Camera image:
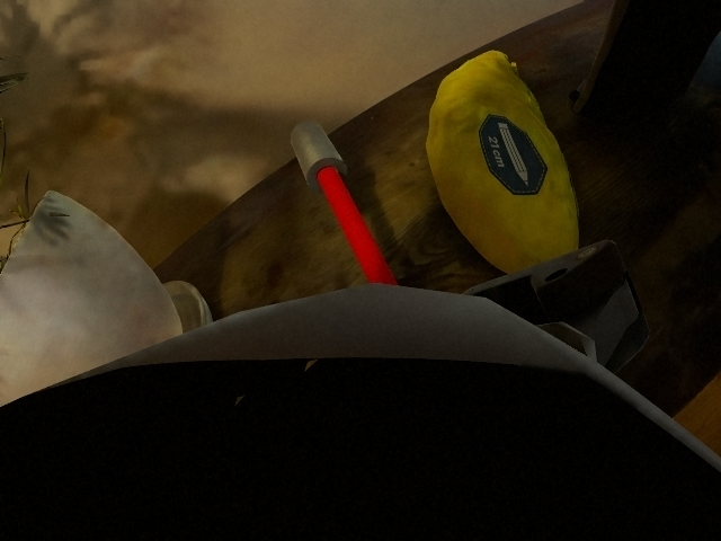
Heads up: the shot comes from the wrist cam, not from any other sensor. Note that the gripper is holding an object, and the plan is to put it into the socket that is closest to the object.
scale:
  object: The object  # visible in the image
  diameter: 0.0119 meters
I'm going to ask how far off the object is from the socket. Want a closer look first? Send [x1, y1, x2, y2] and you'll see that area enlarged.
[260, 120, 380, 240]
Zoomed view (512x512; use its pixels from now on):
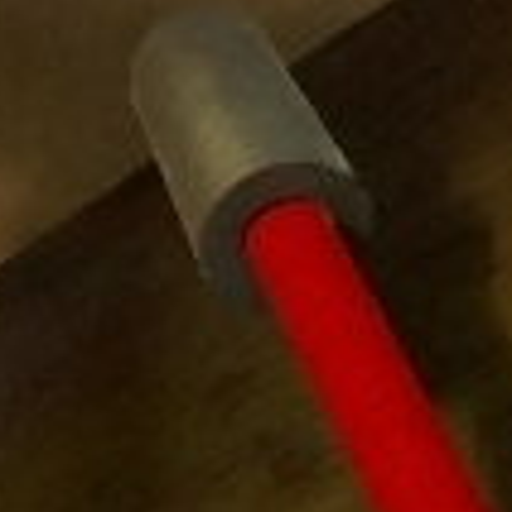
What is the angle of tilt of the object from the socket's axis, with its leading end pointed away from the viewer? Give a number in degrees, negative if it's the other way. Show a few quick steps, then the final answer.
Leading end at (280, 223)
30 mm back along its center line: (369, 393)
If it were straight, that would be at (341, 341)
The difference has a component of 69.5 px away from the viewer
At about 6.39 px/mm, that's 69.5 / 6.39 = 10.9 mm
Its back end leans asin(10.9 / 30) = 21° that way, so its leading end points toward the viewer
So: -21
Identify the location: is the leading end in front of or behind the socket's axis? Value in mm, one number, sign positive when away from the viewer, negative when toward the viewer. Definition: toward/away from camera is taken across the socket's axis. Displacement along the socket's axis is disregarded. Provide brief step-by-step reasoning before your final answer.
Leading end at (280, 223), socket at (288, 240)
Gap along the axis ≈ 2.4 mm
Pushed straight in, it lands at (276, 214)
Its miss has a component of 27.9 px toward the viewer
Scale that way ≈ 6.1 px/mm
Offset = 27.9 / 6.1 = 4.6 mm
So: -4.6
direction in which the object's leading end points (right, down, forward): [-0.42, -0.84, 0.34]
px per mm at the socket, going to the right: 7.3
